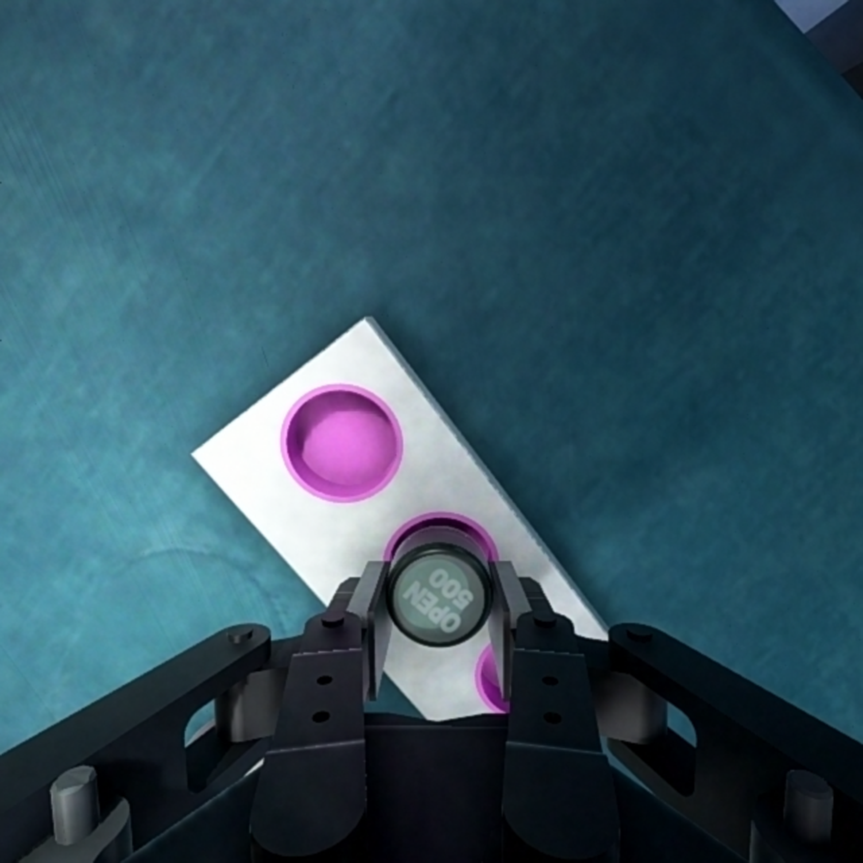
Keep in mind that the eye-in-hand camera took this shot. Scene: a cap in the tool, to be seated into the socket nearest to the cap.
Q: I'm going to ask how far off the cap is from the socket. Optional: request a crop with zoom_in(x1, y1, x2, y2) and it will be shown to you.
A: zoom_in(350, 480, 560, 690)
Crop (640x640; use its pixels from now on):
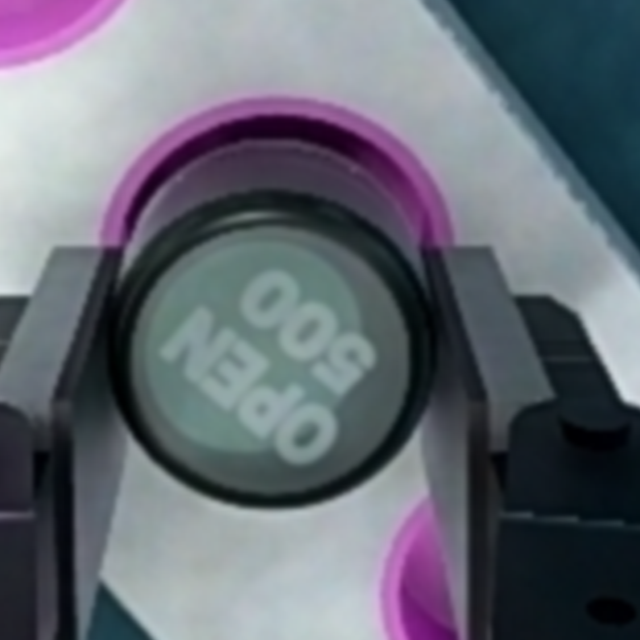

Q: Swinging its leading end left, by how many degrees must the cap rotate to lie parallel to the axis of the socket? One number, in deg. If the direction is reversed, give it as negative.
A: +1

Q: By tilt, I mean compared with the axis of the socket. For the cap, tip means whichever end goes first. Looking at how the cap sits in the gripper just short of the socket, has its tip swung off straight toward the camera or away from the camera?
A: Its tip has swung 8° away from the camera.

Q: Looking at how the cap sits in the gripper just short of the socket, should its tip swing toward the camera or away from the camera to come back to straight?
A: Its tip should swing 8° toward the camera.
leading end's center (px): [273, 282]
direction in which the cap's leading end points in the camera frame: [0.02, -0.09, 1.00]
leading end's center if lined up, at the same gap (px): [277, 280]

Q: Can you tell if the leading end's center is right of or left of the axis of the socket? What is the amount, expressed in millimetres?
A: left, 0.4 mm
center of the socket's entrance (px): [276, 262]
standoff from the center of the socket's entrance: 3.7 mm
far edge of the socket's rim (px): [283, 405]
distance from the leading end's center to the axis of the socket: 0.4 mm
